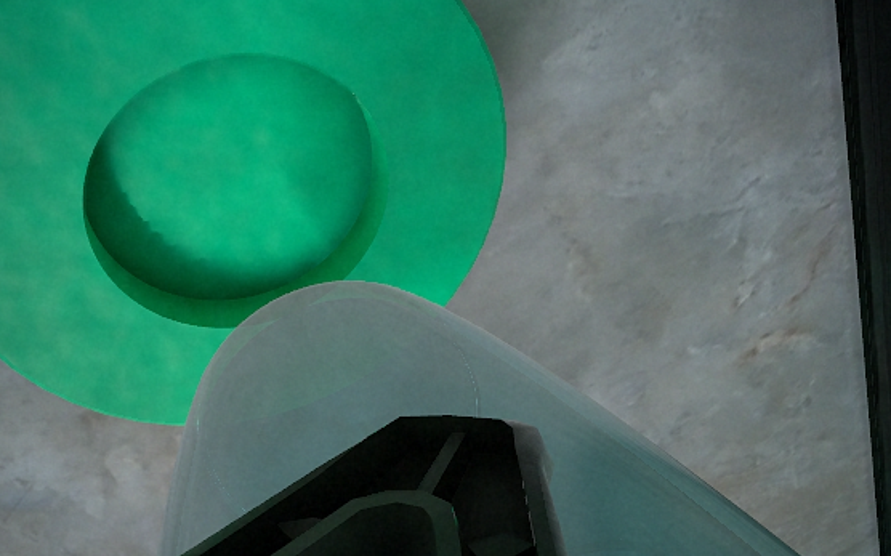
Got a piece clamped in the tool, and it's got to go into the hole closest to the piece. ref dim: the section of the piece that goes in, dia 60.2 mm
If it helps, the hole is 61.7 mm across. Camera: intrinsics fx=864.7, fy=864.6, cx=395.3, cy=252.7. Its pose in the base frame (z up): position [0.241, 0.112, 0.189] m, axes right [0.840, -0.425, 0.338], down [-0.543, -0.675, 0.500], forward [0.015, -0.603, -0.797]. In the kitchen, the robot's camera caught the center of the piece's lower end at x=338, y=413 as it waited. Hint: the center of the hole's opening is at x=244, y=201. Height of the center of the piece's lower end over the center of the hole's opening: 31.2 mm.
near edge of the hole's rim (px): x=184, y=64
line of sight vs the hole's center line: 29 degrees
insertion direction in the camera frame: [-0.34, -0.50, 0.80]
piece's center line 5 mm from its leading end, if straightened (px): x=345, y=430
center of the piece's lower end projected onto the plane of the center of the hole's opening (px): x=299, y=323
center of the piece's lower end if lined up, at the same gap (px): x=280, y=283
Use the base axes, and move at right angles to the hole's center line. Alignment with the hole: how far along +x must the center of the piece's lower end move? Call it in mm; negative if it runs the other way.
6.6
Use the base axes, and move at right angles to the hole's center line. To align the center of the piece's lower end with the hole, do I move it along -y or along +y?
+y
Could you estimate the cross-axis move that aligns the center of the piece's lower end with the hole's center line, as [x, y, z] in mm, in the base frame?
[6.6, 33.6, 0.0]
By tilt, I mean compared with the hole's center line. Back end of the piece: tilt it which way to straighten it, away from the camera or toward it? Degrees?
Away from the camera, 15°
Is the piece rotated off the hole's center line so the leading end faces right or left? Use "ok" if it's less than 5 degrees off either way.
ok
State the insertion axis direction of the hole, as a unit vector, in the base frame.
[0.00, 0.00, -1.00]
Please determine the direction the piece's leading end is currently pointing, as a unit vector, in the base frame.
[-0.05, -0.25, -0.97]
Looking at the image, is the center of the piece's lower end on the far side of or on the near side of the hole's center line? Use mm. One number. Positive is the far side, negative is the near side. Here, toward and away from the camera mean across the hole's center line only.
34.3
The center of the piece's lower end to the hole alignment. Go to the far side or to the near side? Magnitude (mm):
near side, 34.3 mm
